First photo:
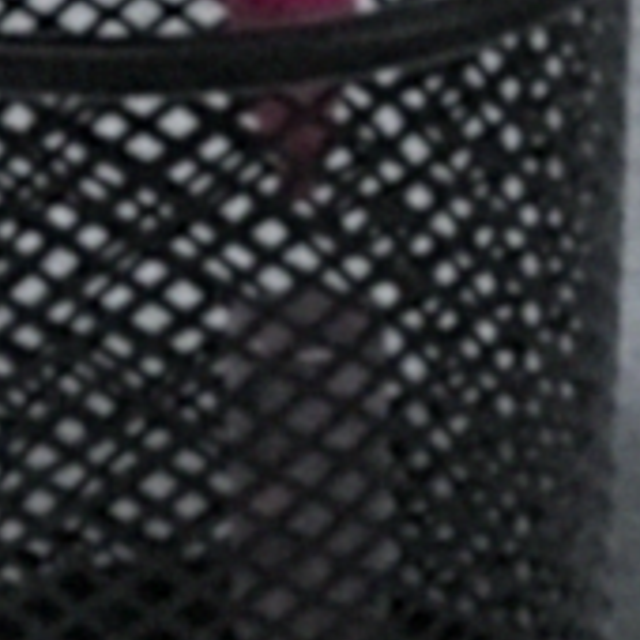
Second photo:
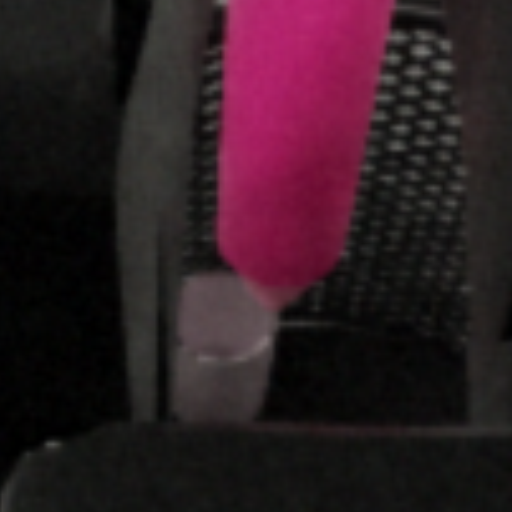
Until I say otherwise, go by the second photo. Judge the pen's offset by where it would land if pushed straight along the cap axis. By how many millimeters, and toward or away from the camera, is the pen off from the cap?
4.1 mm toward the camera.

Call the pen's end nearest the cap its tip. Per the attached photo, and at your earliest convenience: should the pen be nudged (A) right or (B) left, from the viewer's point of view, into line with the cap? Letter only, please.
B

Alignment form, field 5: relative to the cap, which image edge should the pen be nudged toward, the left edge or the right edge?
Left edge

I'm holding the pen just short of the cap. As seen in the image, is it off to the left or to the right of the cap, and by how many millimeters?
To the right, 6.7 mm
